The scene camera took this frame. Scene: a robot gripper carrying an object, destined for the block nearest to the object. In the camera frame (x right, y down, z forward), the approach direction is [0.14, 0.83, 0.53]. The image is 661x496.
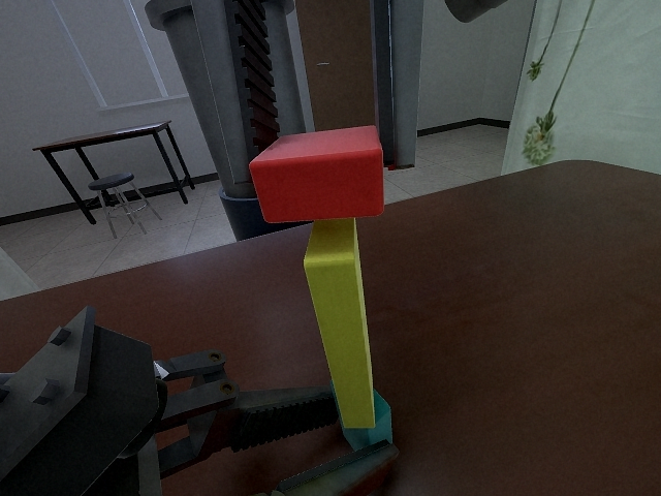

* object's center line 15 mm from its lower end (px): [320, 141]
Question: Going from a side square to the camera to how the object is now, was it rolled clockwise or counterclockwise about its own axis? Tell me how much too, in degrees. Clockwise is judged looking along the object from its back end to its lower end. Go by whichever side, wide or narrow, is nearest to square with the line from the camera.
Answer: clockwise, 9°
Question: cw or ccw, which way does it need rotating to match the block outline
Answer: ccw
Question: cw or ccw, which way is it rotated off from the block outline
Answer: cw
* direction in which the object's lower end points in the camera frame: [0.13, 0.83, 0.54]
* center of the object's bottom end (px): [328, 197]
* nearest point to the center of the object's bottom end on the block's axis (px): [327, 201]
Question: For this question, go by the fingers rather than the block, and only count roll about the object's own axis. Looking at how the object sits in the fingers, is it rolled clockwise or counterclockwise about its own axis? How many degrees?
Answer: clockwise, 1°
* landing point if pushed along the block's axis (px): [332, 225]
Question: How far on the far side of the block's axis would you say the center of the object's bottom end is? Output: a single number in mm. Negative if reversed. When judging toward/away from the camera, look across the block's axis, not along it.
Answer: 3.3
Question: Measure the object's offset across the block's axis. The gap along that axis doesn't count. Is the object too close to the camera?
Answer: No.
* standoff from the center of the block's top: 9.3 mm
